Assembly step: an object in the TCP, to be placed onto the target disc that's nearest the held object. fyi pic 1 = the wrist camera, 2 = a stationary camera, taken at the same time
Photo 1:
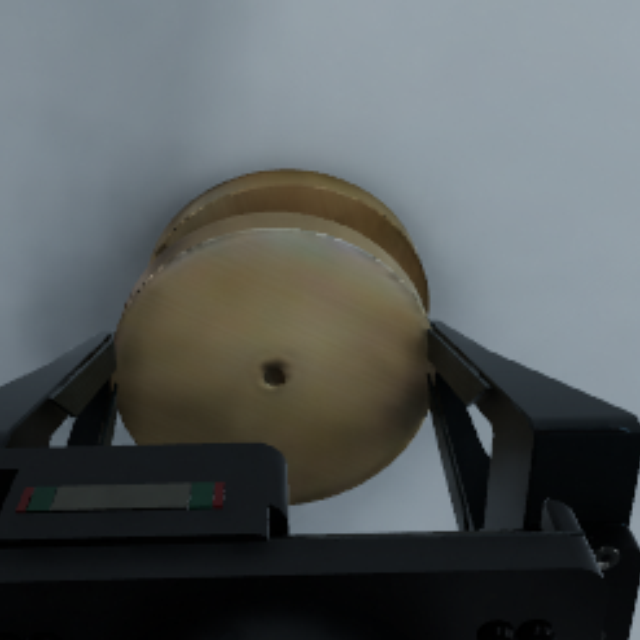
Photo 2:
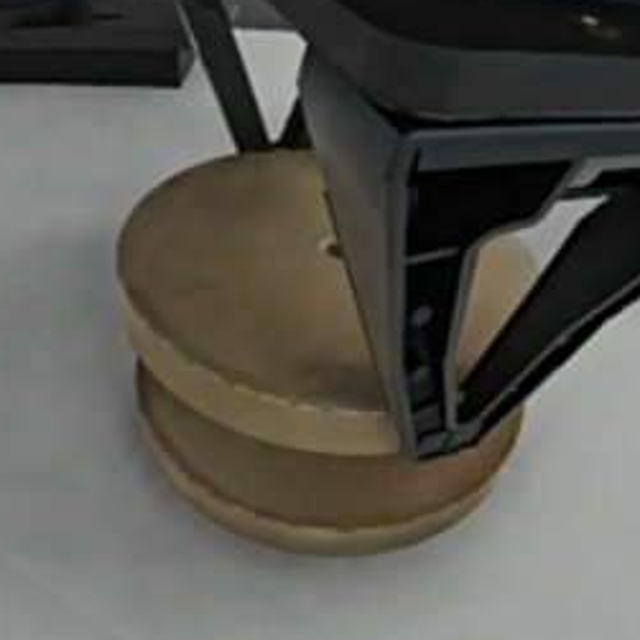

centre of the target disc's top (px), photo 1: (285, 315)
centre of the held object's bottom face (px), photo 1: (274, 354)
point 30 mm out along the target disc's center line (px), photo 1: (288, 380)
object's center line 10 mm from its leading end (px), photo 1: (274, 375)
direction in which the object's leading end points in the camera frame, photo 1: [-0.02, -0.32, 0.95]
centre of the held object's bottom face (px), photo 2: (331, 290)
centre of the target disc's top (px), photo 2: (333, 360)
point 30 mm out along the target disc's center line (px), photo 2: (345, 256)
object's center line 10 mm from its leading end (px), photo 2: (337, 253)
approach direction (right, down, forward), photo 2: [-0.08, 0.79, 0.61]
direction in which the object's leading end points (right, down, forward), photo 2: [-0.14, 0.80, 0.59]
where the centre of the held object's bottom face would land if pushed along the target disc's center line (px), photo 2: (325, 349)
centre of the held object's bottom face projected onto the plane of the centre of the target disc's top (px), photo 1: (273, 316)
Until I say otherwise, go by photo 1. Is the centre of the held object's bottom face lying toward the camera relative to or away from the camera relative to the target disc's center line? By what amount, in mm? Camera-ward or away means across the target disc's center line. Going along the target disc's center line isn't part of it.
away, 0.5 mm
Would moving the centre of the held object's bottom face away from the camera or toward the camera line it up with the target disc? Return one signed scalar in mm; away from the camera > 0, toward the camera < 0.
-0.5
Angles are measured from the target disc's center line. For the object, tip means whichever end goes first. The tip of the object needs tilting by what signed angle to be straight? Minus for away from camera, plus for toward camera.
+4°
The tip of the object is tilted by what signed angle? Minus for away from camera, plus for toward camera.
-4°
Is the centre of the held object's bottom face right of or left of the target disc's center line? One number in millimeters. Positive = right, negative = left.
-3.9
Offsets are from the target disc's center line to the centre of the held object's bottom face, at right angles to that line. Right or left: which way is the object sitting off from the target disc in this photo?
left
